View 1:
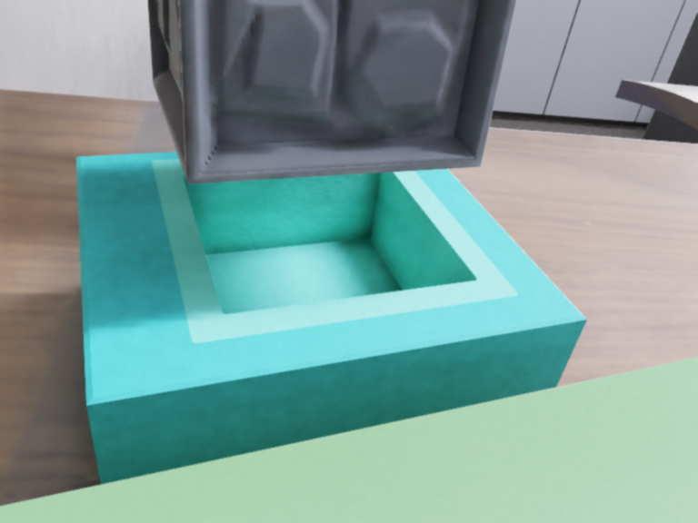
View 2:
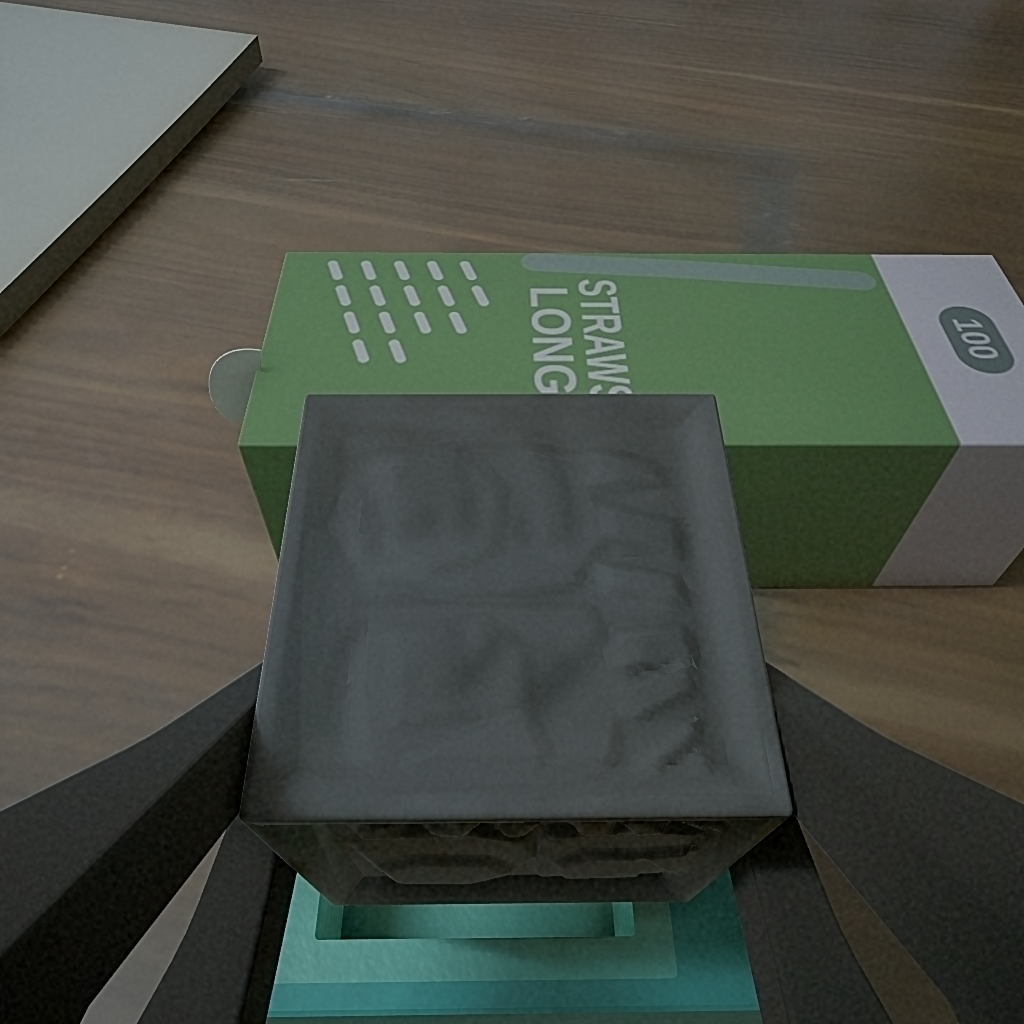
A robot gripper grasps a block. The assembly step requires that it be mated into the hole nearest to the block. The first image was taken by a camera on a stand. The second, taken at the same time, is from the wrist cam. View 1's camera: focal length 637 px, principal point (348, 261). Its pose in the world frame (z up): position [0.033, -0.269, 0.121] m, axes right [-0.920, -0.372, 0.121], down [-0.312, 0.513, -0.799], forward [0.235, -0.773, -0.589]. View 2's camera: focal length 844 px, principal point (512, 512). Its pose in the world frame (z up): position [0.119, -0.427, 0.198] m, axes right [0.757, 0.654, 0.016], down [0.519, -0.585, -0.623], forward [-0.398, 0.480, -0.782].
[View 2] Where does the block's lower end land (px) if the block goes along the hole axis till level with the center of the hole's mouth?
(507, 782)
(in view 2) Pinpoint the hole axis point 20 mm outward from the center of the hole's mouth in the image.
(475, 736)
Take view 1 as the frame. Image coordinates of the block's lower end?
(302, 123)
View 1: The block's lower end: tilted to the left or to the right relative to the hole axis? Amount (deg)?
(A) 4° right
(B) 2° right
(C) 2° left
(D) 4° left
B
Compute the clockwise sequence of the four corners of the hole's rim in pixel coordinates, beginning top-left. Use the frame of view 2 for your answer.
(348, 654), (608, 652), (635, 936), (314, 940)
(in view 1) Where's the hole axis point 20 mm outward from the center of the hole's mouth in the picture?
(327, 142)
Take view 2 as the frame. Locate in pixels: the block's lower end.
(509, 728)
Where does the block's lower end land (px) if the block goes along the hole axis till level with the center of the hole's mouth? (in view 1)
(294, 222)
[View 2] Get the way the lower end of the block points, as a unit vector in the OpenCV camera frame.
[-0.01, 0.54, 0.84]
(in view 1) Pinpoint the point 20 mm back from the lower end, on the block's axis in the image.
(308, 20)
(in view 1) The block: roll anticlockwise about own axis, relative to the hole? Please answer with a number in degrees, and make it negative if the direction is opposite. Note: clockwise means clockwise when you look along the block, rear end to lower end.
0
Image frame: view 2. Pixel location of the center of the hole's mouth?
(477, 780)
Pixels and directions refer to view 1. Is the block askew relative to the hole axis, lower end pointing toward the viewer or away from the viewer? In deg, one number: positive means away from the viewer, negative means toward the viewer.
-5
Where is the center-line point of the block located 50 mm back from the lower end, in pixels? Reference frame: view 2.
(513, 587)
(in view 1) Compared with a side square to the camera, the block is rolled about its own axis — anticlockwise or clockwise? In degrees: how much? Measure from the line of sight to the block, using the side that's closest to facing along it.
anticlockwise, 18°
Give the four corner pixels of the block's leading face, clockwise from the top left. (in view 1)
(152, 85), (374, 84), (482, 168), (187, 185)
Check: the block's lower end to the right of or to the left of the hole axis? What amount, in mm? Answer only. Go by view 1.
left, 5.6 mm
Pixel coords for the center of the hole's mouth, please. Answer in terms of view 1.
(318, 221)
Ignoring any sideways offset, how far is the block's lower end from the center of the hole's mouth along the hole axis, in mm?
24.4 mm
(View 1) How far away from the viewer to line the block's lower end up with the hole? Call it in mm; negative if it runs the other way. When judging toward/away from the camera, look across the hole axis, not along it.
1.5
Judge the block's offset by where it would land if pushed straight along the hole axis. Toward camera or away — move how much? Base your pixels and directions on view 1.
1.5 mm away from the camera.
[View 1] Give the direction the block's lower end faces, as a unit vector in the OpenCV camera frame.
[-0.09, 0.85, 0.51]
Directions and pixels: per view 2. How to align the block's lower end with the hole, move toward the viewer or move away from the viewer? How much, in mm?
away, 0.5 mm
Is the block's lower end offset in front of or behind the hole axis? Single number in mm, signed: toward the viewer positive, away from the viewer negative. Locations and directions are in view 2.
0.5
